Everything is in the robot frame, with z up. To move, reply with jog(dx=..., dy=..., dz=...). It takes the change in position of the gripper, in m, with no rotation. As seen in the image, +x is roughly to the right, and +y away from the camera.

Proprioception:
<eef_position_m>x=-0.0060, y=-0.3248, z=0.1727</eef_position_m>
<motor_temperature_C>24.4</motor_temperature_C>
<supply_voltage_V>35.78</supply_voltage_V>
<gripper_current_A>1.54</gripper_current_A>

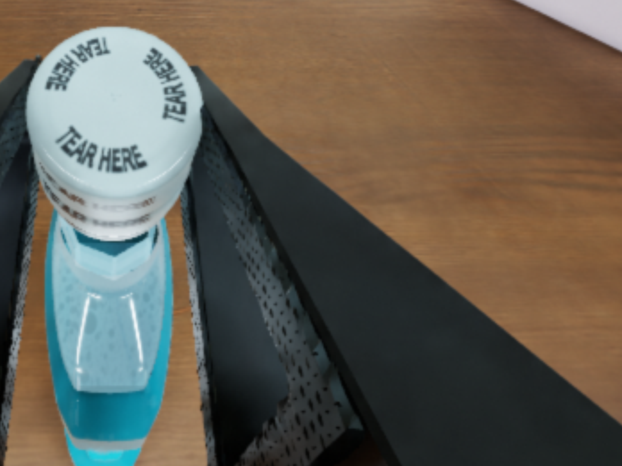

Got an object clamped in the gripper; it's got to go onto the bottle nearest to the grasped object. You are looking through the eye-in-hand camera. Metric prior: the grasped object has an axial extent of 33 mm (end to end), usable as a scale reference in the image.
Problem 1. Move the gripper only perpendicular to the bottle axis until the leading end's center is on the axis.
jog(dx=0.0002, dy=-0.0003, dz=0.0000)
